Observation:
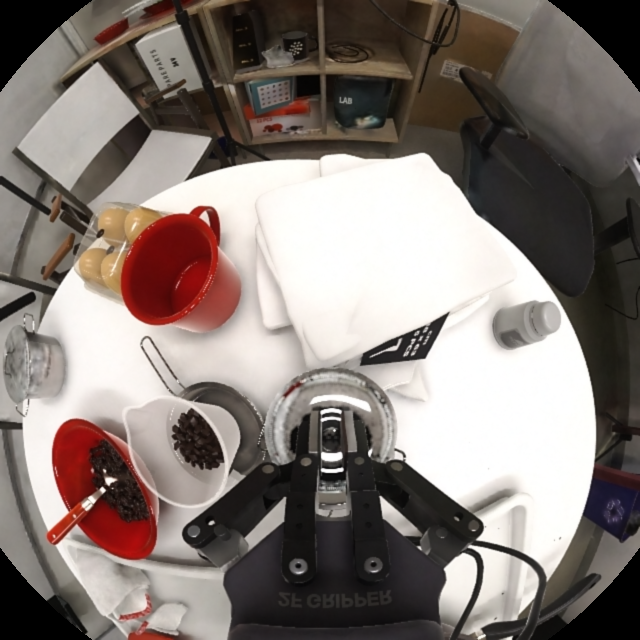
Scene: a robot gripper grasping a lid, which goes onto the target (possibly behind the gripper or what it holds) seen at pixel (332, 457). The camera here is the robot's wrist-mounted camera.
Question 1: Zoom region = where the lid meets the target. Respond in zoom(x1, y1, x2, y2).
zoom(160, 320, 430, 590)
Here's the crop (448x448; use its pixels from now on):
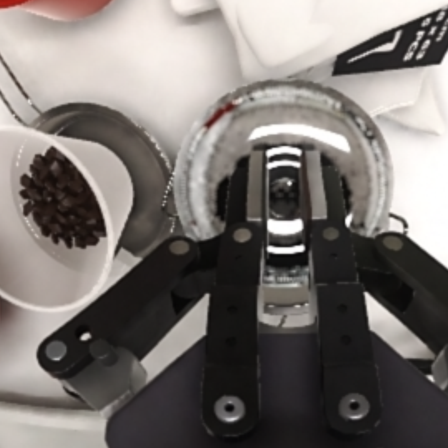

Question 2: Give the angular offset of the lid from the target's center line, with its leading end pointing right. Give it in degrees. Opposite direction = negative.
0

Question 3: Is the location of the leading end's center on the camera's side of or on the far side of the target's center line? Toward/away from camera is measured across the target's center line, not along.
Camera's side

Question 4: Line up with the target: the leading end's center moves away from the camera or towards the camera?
Away

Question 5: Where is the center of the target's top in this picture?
[286, 227]

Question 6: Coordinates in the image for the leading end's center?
[284, 188]

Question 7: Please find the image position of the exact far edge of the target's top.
[293, 316]

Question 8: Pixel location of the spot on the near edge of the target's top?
[277, 125]

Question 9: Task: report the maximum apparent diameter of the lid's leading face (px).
220

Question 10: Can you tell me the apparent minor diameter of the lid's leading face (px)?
207

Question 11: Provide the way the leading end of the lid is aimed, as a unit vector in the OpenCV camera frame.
[0.02, 0.18, 0.98]

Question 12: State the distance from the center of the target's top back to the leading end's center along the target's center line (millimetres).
15.0

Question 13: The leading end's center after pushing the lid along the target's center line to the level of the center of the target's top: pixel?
[283, 180]

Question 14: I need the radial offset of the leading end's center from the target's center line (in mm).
23.3
